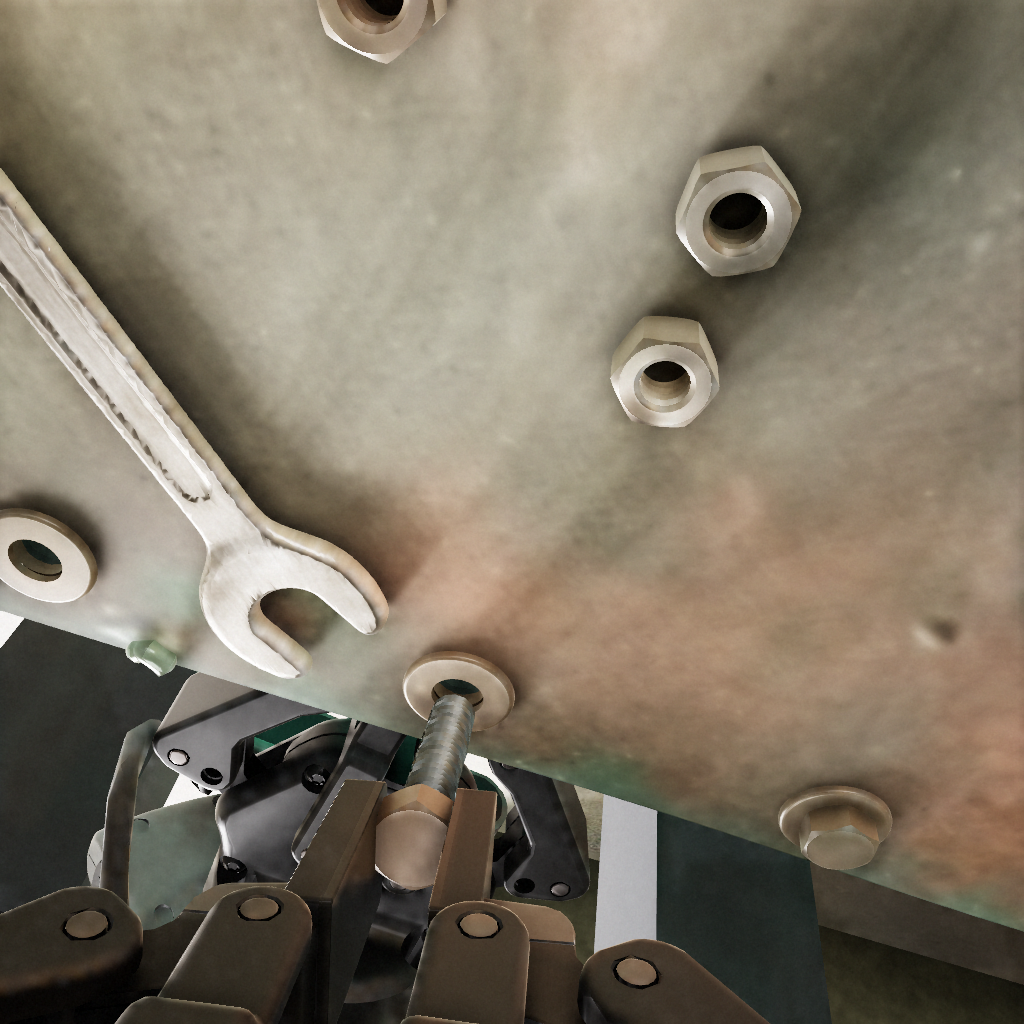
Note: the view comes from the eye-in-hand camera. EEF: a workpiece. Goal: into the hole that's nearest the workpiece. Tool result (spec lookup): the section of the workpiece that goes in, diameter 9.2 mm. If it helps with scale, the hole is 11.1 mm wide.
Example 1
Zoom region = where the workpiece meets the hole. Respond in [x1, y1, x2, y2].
[290, 630, 590, 930]
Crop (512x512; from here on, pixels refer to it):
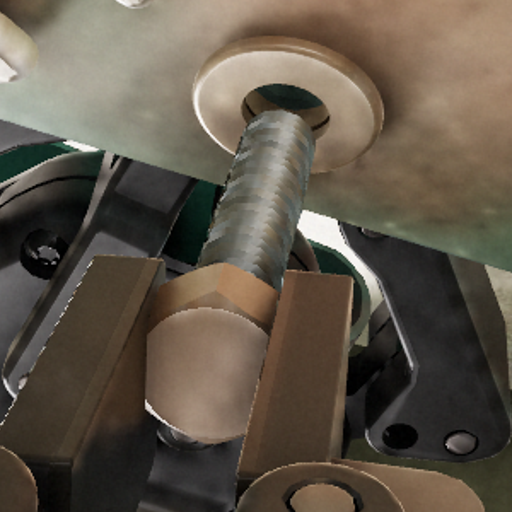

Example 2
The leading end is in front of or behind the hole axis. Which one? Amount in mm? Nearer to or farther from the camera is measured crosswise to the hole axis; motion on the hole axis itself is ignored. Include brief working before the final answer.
Leading end at [279, 141], hole at [285, 113]
Gap along the axis ≈ 5.1 mm
Pushed straight in, it lands at [286, 109]
Its miss has a component of 3.7 px toward the viewer
Scale that way ≈ 5.42 px/mm
Offset = 3.7 / 5.42 = 0.7 mm
So: In front, 0.7 mm

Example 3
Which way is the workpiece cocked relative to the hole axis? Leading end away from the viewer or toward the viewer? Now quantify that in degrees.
Away, 22°
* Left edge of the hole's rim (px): [241, 103]
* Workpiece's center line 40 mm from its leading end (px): [222, 333]
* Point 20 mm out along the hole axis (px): [254, 245]
